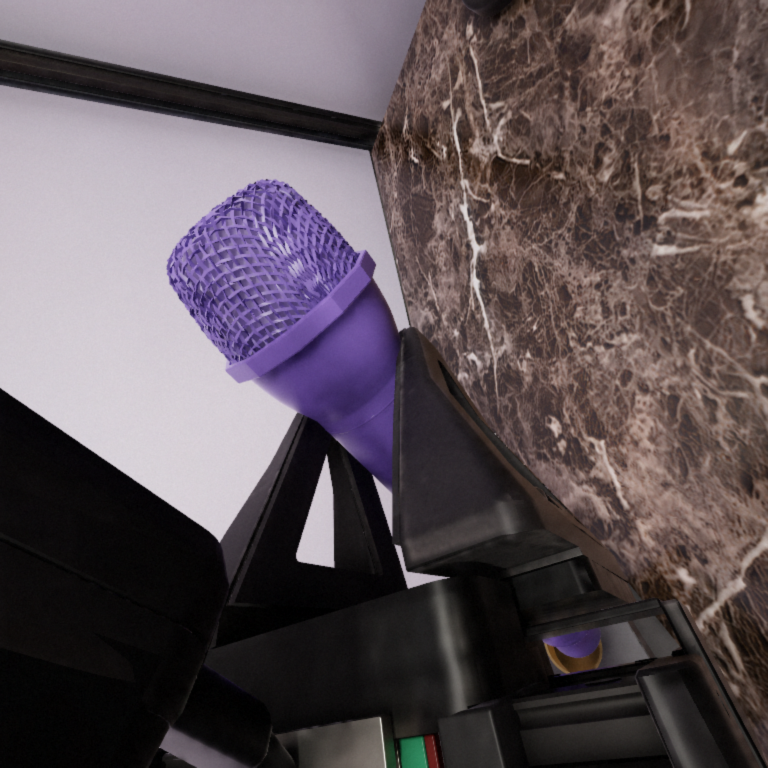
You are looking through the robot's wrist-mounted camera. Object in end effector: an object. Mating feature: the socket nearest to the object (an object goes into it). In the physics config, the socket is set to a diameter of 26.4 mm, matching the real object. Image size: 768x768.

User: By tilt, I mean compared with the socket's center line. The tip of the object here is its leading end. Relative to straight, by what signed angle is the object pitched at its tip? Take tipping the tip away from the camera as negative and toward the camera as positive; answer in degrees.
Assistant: +8°

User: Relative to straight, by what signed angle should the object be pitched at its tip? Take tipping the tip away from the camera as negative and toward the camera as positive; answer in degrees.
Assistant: -8°

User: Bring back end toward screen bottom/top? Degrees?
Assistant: Toward screen bottom, 11°

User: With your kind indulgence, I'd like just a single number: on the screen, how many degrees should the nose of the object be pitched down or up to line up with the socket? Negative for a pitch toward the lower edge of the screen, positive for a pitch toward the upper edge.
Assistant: +11°

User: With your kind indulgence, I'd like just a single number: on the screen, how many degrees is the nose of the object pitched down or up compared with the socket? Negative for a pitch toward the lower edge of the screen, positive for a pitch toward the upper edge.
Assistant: -11°

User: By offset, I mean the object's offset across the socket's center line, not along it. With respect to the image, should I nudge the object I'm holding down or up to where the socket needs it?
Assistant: down

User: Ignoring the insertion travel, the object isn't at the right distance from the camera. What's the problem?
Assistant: It's too close to the camera.

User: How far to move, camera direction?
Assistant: 4.7 mm away from the camera.
